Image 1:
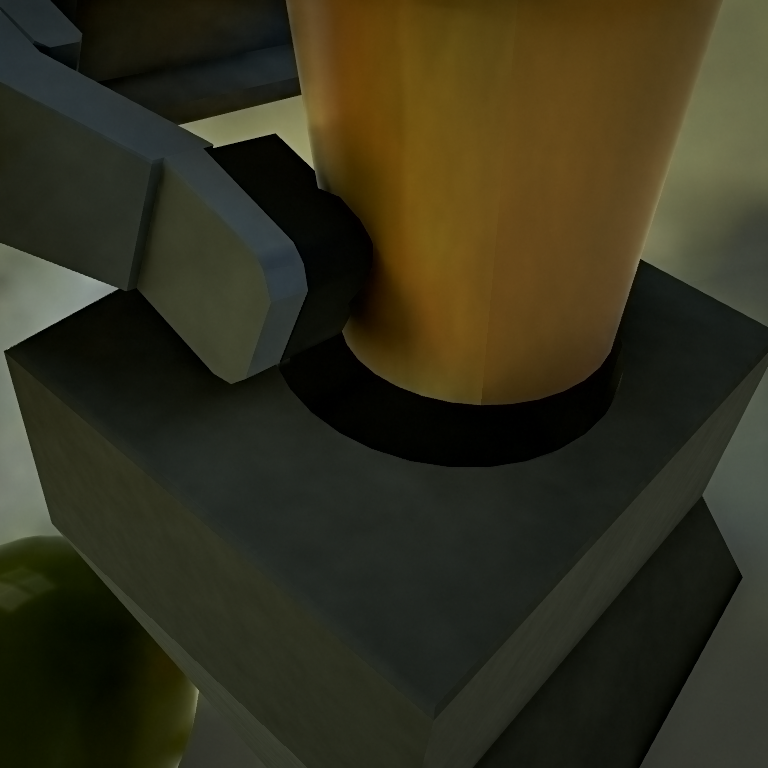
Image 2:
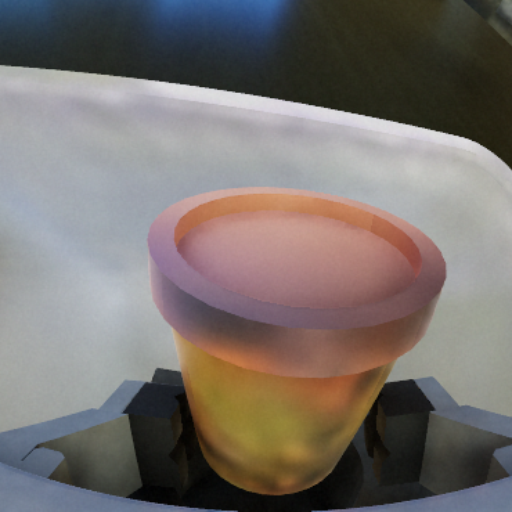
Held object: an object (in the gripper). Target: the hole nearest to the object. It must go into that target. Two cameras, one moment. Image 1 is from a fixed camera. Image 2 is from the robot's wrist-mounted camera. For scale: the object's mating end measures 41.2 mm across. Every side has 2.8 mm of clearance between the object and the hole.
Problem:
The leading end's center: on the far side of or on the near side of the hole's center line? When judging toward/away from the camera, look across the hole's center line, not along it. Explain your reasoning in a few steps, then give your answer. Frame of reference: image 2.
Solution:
Image 2: leading end at [271, 434], hole at [267, 460]
Image 1: leading end at [476, 316], hole at [447, 330]
Let g be the gap along the axis, d the offset away from image 2's camera, and s the offset to the right in image 2
s ≈ -0.1 mm
In image 2 it looks 6.7 mm out along the axis: 0.64 g + 0.77 d = 6.7
In image 1 it looks 2.4 mm out along the axis: 0.75 g - 0.43 d - 0.51 s = 2.4
Solving: g = 5.5 mm, d = 4.1 mm
So: far side
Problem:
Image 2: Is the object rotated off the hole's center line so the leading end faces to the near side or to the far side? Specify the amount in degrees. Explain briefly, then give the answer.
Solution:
Leading end at [271, 434]
50 mm back along its center line: [296, 258]
If it were straight, that would be at [302, 245]
The difference has a component of 12.2 px to the near side
At about 1.88 px/mm, that's 12.2 / 1.88 = 6.5 mm
Its back end leans asin(6.5 / 50) = 7° that way, so its leading end points to the far side
So: 7° to the far side
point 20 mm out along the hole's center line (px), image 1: [468, 205]
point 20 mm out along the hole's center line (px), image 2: [277, 404]
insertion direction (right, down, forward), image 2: [-0.14, 0.98, 0.16]
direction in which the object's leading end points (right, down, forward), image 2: [-0.11, 0.95, 0.29]
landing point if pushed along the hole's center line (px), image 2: [268, 448]
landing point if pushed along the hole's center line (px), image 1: [470, 347]
